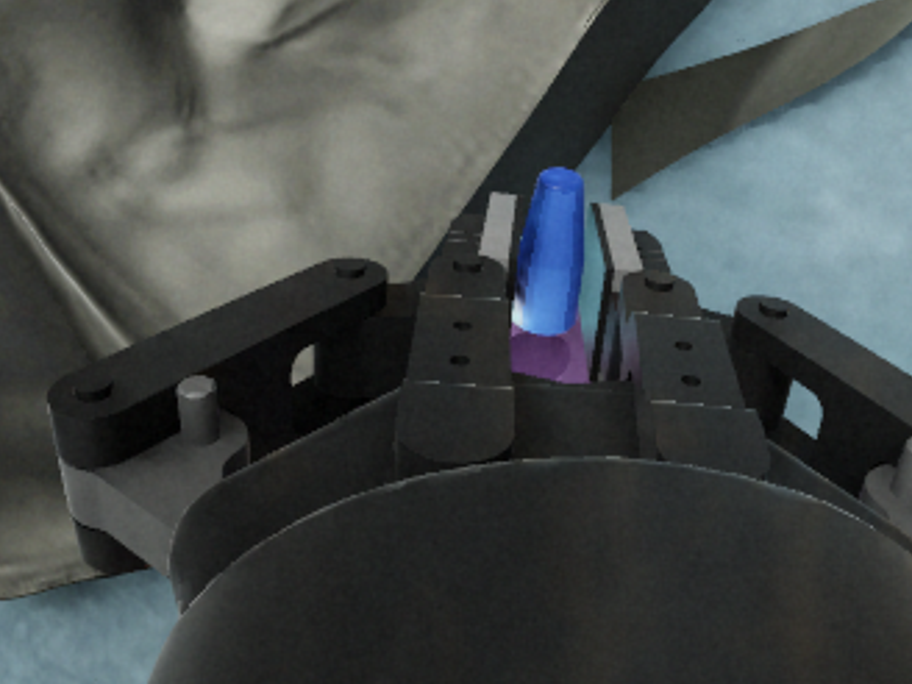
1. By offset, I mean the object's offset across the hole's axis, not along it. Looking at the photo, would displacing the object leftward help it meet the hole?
Yes
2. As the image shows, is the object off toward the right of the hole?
Yes
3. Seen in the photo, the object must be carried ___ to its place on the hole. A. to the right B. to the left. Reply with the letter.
B
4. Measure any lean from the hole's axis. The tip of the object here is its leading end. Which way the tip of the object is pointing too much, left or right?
It points too much to the left.
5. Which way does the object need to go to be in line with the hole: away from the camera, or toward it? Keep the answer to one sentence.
It needs to go away from the camera.
